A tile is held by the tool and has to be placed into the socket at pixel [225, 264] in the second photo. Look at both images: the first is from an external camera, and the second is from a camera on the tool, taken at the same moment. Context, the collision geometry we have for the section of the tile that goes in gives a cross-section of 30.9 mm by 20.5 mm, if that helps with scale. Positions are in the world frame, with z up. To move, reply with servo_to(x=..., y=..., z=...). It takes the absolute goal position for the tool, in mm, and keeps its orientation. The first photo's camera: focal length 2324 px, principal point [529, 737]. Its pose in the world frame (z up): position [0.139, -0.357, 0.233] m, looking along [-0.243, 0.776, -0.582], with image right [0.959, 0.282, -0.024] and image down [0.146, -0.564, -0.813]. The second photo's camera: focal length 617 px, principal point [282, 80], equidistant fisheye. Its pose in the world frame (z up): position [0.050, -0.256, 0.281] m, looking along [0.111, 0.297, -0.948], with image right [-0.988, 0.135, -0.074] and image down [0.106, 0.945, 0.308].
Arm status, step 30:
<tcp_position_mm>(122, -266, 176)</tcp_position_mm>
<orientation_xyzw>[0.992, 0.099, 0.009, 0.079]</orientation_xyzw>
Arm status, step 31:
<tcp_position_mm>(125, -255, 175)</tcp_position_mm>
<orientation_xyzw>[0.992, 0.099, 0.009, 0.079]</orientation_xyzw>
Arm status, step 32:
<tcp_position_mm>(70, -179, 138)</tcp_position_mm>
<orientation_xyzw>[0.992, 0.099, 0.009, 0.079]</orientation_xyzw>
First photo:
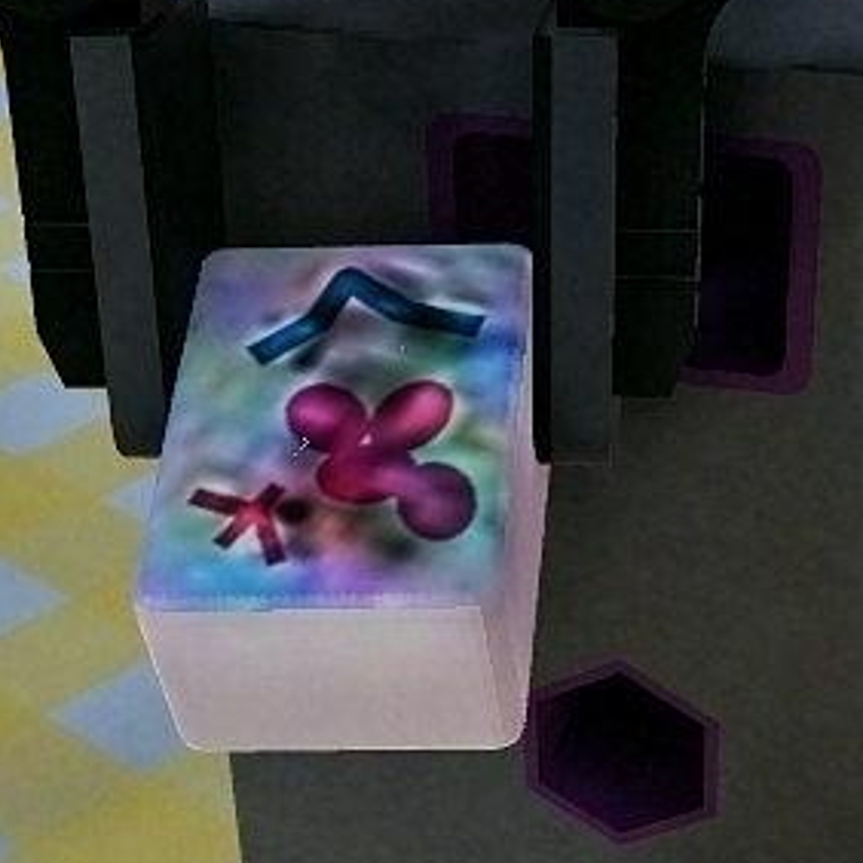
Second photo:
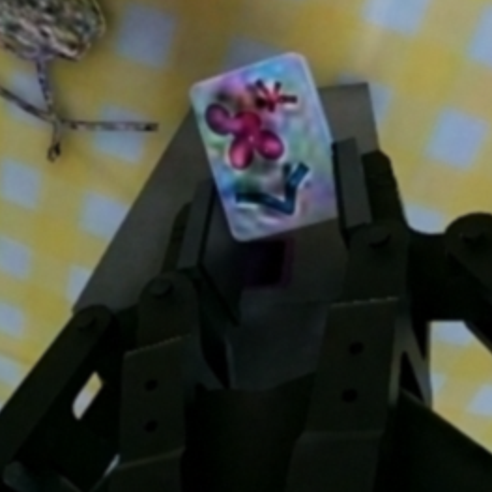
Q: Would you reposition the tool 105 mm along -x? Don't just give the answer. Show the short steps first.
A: Now at (70, -179, 138)
Move by (-105, 0, 0)
x: 70 - 105 = -35
y: -179 + 0 = -179
z: 138 + 0 = 138
Final answer: servo_to(x=-35, y=-179, z=138)
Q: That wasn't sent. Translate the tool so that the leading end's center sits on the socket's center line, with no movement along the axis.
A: servo_to(x=90, y=-179, z=143)
